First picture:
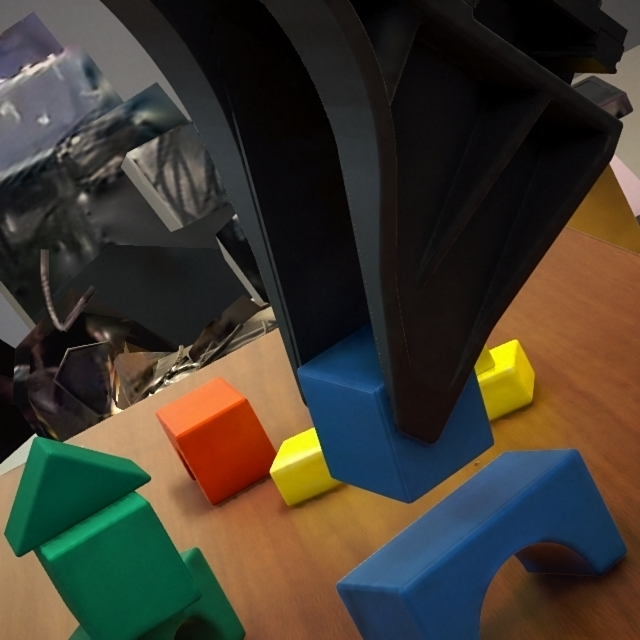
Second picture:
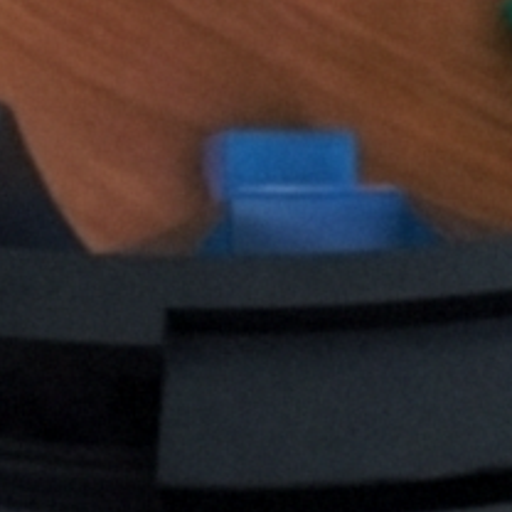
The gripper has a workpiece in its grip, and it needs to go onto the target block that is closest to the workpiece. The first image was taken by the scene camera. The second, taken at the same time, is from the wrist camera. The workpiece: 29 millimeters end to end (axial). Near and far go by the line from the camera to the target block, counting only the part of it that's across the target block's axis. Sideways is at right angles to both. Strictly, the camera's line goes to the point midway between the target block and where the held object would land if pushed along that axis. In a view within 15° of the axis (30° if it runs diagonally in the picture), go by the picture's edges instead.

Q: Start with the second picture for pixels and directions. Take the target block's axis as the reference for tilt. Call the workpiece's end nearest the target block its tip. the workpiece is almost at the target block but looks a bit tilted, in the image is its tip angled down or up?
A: its tip is angled up.
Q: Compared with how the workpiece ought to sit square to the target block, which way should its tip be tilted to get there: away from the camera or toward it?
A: Toward it
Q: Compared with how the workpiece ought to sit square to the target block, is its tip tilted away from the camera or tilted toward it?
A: Away from the camera
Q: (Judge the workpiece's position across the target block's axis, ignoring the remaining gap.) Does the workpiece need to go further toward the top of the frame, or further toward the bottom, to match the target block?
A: Further toward the bottom
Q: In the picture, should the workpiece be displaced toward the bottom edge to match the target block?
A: Yes
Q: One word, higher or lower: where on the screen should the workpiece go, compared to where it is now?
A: lower
